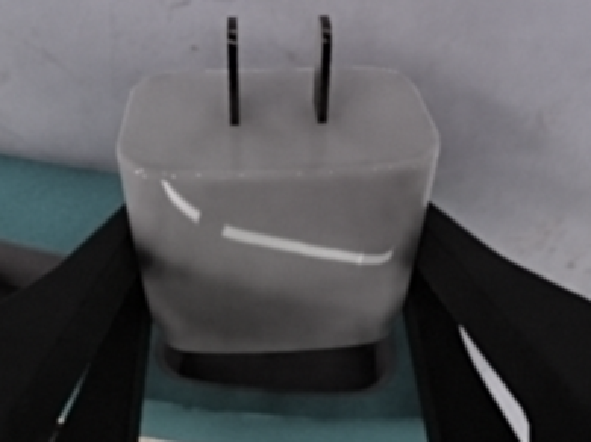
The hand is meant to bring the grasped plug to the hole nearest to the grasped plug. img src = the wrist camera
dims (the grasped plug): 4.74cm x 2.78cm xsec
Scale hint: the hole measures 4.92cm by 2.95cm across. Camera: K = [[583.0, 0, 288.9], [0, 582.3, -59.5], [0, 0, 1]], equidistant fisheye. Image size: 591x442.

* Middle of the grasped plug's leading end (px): (275, 300)
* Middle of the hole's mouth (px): (276, 334)
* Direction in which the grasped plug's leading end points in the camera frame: [-0.02, 0.95, 0.32]
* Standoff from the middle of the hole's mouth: 0.018 m
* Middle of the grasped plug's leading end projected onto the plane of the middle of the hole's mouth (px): (276, 343)

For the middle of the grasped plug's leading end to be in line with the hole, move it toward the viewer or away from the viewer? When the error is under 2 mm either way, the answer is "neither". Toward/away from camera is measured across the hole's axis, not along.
Away

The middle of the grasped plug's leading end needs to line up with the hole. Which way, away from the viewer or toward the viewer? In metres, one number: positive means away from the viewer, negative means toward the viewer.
0.003

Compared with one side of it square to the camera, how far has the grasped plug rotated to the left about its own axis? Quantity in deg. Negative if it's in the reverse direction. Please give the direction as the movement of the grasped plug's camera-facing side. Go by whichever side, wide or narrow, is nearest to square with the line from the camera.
-4

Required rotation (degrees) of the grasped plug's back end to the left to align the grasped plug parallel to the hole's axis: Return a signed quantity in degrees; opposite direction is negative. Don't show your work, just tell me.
1

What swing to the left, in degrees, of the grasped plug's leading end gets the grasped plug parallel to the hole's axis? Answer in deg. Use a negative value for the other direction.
-1

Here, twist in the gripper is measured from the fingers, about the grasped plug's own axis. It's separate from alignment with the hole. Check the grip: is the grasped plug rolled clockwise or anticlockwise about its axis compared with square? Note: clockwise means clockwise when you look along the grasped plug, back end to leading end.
Anticlockwise

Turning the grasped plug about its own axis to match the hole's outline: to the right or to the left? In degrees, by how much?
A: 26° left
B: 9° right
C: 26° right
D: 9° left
D

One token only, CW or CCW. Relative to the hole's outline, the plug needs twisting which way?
CW

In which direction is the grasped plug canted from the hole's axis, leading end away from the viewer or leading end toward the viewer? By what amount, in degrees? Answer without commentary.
1° toward

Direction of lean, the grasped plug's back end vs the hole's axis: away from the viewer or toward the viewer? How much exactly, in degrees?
1° away
